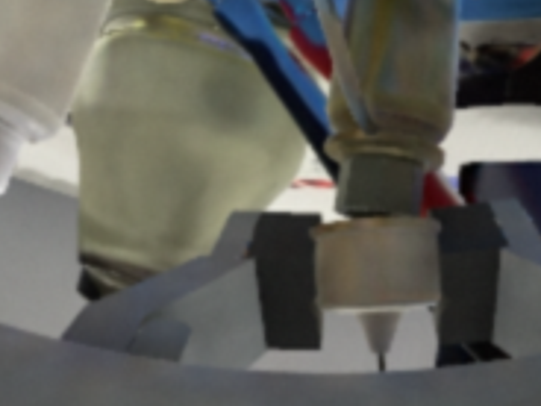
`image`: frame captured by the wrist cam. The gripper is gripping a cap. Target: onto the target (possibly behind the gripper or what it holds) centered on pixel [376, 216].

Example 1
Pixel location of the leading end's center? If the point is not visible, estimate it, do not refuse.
x=375, y=229
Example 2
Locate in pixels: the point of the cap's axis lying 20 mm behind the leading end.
x=380, y=357
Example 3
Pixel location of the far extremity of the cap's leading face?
x=373, y=239
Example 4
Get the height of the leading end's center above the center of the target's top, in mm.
2.8 mm
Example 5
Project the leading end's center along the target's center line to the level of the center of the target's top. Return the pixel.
x=377, y=212
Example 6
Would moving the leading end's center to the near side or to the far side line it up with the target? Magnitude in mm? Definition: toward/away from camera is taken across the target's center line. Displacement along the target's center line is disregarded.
Hard to tell from this view: probably between 1.0 mm to the near side and 11.0 mm to the far side. A closer look or another angle would help.
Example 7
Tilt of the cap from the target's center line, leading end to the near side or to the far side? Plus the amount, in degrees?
Far side, 1°
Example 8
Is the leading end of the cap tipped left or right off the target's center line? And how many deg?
Left, 10°
